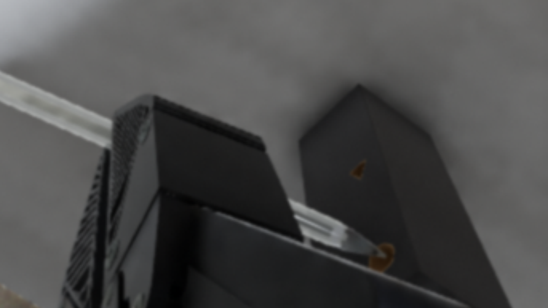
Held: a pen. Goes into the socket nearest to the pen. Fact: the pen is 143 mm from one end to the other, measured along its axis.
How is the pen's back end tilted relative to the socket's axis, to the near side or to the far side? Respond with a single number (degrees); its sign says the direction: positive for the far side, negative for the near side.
6.9
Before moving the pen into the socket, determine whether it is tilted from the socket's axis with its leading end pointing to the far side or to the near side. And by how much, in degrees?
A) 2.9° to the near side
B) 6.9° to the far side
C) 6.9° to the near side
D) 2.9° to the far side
C
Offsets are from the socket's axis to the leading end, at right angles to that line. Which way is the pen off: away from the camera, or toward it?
toward
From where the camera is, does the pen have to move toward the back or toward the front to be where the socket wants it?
back
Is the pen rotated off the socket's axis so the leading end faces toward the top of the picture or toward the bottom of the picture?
up
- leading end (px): x=385, y=256
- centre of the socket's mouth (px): x=381, y=258
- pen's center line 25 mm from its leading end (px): x=306, y=221
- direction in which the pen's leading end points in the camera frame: [0.91, 0.41, 0.03]
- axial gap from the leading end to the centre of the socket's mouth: 2 mm
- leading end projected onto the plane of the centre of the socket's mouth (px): x=390, y=259
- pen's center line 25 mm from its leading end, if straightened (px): x=317, y=210
